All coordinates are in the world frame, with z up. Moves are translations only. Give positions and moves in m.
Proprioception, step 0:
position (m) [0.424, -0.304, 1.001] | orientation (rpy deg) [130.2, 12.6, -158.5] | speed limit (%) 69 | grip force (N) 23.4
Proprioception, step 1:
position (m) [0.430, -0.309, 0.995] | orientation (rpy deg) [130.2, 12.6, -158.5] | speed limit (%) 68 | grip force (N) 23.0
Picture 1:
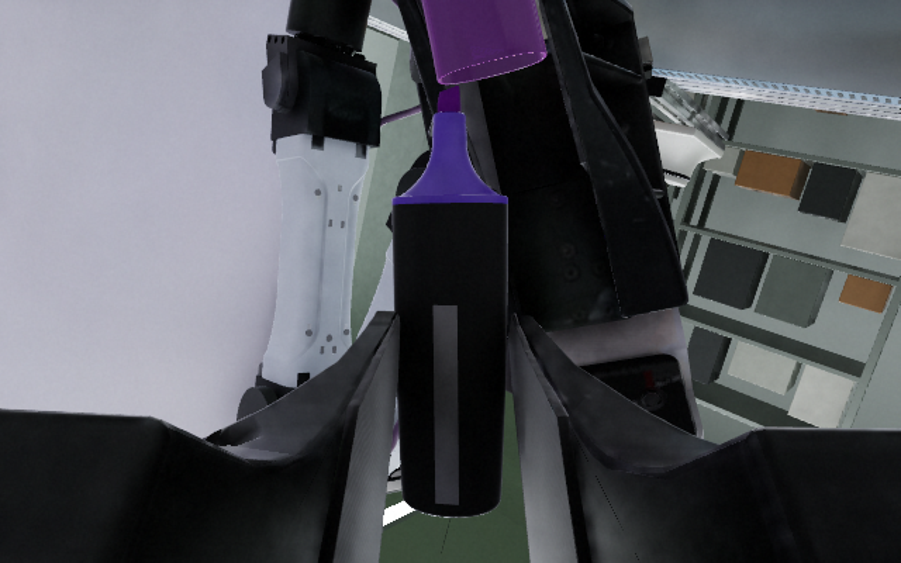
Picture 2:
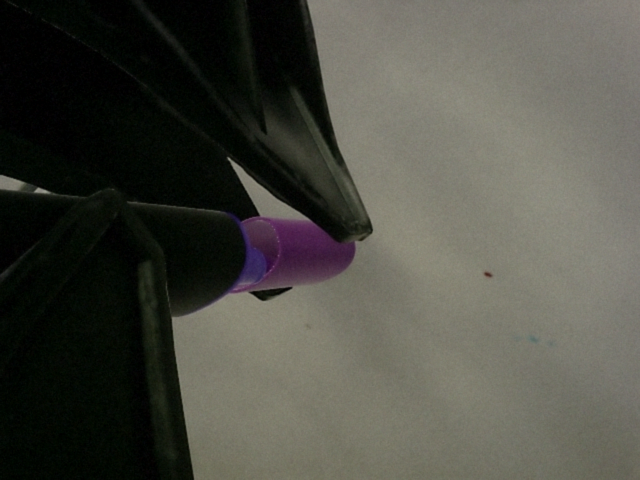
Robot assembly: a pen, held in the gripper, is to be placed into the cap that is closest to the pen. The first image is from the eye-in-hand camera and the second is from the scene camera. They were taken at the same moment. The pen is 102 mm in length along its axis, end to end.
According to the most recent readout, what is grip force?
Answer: 23.0 N
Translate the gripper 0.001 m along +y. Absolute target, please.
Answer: [0.430, -0.308, 0.995]
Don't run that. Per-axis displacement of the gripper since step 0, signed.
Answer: [0.006, -0.005, -0.006]
